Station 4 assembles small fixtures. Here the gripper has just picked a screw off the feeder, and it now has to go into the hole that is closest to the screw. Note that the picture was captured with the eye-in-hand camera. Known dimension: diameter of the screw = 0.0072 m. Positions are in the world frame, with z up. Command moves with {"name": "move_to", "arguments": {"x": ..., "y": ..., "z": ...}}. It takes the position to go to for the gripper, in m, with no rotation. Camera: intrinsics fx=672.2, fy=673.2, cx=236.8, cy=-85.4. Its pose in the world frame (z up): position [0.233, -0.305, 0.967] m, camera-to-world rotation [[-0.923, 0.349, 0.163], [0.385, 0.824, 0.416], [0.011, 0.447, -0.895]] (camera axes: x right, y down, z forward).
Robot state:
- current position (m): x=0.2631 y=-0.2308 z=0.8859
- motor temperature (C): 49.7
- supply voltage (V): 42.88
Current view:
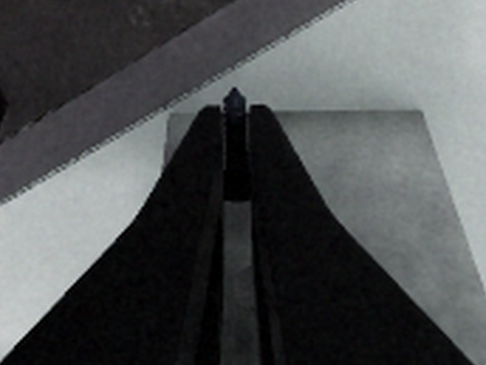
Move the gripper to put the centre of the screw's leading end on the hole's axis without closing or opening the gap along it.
{"name": "move_to", "arguments": {"x": 0.2604, "y": -0.2297, "z": 0.8896}}

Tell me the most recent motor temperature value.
49.7 C
